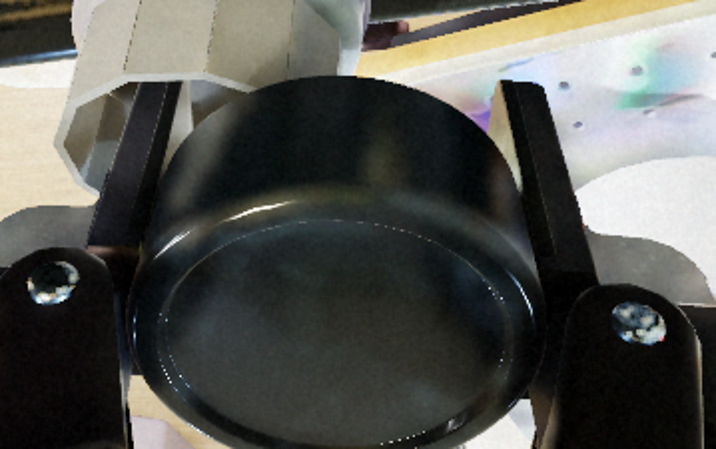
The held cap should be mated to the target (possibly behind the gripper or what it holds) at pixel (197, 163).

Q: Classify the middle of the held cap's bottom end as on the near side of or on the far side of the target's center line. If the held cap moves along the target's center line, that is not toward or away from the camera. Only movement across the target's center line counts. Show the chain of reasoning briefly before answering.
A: Leading end at x=339, y=218, target at x=197, y=163
Gap along the axis ≈ 8.6 mm
Pushed straight on, it lands at x=342, y=161
Its miss has a component of 16.7 px to the near side
Scale that way ≈ 4.13 px/mm
Offset = 16.7 / 4.13 = 4.0 mm
=> near side
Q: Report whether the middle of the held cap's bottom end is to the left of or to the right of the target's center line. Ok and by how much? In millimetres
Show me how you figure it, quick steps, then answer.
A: Leading end at x=339, y=218, target at x=197, y=163
Gap along the axis ≈ 8.6 mm
Pushed straight on, it lands at x=342, y=161
Its miss has a component of 143.7 px right
Scale that way ≈ 7.48 px/mm
Offset = 143.7 / 7.48 = 19.2 mm
=> right, 19.2 mm
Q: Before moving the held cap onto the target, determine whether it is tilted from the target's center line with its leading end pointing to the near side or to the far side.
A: far side
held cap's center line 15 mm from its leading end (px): x=336, y=309
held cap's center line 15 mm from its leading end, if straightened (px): x=334, y=332
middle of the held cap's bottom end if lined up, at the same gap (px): x=188, y=218
